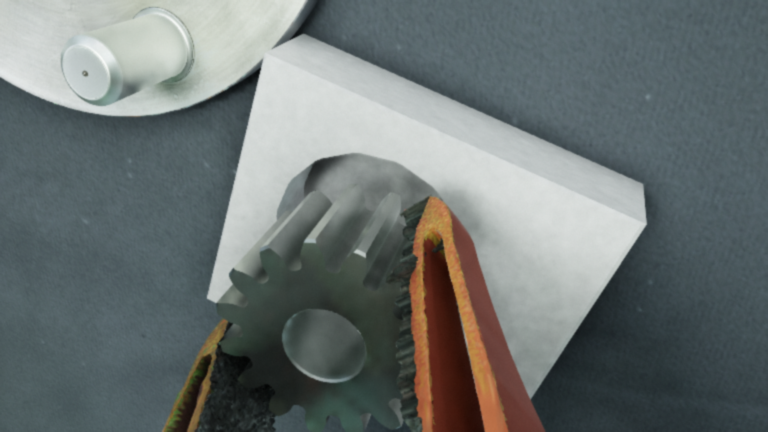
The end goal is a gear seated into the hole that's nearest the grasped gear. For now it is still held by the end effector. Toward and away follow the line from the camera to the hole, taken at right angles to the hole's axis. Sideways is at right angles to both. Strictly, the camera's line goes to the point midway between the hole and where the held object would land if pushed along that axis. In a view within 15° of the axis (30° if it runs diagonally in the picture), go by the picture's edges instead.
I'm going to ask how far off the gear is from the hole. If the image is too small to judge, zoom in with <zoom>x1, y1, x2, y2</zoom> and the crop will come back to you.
<zoom>220, 80, 560, 420</zoom>
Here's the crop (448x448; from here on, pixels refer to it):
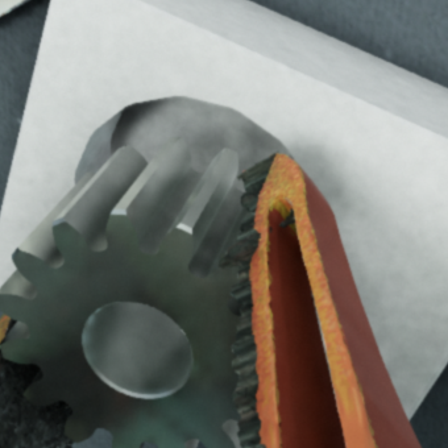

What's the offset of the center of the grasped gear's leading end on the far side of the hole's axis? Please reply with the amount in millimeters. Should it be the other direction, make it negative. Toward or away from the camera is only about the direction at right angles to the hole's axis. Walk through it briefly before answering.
Leading end at (187, 258), hole at (192, 218)
Gap along the axis ≈ 7.1 mm
Pushed straight in, it lands at (201, 236)
Its miss has a component of 10.2 px further from the camera
Scale that way ≈ 4.87 px/mm
Offset = 10.2 / 4.87 = 2.1 mm
So: 2.1

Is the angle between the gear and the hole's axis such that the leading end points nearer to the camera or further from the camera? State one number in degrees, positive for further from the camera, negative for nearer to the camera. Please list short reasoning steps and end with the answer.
If it were straight, the gear would be seen about 37° from end-on
It's seen about 34° from end-on
Its rear end leans 37 - 34 = 3° nearer to the camera, so its leading end points further from the camera
So: 3

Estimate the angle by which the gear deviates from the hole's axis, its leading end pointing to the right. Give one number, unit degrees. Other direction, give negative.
-2

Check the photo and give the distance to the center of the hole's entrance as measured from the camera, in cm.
14.4 cm

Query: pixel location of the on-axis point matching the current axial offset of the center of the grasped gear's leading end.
(178, 239)
